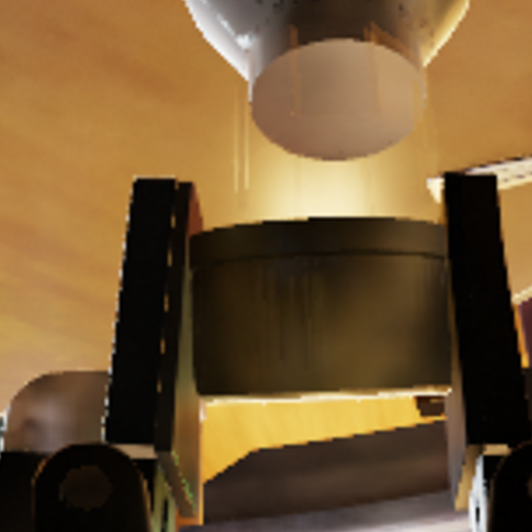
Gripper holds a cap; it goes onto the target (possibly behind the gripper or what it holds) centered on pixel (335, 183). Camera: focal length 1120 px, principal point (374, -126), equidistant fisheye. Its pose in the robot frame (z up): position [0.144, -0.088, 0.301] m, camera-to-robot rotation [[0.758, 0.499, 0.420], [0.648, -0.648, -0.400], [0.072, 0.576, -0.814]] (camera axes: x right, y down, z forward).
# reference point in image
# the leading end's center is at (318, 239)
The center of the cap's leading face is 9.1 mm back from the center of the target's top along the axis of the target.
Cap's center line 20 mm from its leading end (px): (326, 398)
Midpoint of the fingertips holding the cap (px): (320, 218)
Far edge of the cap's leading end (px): (320, 258)
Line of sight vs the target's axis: 51 degrees
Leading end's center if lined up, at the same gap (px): (339, 238)
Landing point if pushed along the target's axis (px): (315, 184)

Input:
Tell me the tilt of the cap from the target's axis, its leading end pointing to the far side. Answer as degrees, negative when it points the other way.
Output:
-27

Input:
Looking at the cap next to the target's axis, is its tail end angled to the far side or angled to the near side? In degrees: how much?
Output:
Far side, 27 degrees

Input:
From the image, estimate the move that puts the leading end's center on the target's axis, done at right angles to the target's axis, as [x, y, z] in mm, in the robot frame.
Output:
[1.9, 1.7, 0.0]

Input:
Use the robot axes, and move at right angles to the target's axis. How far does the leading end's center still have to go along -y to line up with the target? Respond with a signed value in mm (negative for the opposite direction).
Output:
-2

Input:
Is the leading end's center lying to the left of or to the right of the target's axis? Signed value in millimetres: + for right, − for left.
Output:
-3

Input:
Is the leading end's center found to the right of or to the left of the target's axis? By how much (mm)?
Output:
Left, 3 mm
